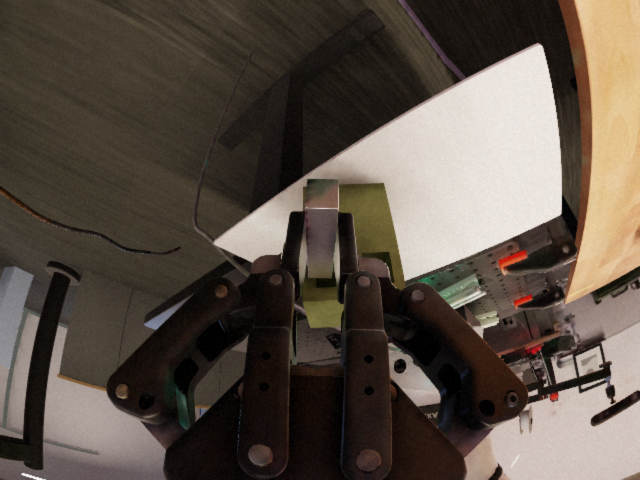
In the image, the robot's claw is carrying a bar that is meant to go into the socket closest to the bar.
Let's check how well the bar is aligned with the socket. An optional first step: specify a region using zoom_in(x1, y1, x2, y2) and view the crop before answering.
zoom_in(240, 180, 380, 320)
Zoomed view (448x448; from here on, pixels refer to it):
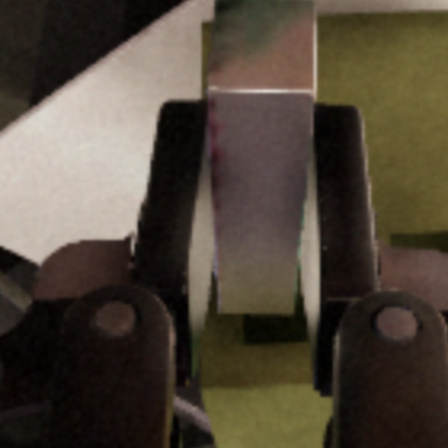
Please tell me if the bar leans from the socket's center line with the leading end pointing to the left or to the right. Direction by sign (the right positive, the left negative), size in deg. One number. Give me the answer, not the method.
-3
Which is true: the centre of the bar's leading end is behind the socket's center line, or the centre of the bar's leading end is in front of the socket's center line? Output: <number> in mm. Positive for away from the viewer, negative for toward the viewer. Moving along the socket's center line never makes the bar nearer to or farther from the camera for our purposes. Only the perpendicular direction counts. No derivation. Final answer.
+1.9
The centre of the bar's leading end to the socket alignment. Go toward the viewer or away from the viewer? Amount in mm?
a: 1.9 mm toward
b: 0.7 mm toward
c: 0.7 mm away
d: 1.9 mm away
a
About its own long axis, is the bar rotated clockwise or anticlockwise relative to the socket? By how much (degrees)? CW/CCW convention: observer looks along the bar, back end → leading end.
Clockwise, 4°
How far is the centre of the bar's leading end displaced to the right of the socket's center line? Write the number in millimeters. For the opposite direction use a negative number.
-3.9
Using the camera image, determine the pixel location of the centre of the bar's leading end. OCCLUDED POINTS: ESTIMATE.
(257, 273)
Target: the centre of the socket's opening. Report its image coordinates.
(281, 290)
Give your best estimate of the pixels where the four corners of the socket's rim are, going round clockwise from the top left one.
(232, 242), (324, 237), (332, 340), (234, 345)
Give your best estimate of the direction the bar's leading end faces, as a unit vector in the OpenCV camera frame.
[-0.01, 0.56, 0.83]
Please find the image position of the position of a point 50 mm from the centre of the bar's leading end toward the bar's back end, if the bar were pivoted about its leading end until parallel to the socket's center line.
(238, 89)
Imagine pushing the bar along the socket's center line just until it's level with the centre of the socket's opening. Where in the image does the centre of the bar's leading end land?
(258, 282)
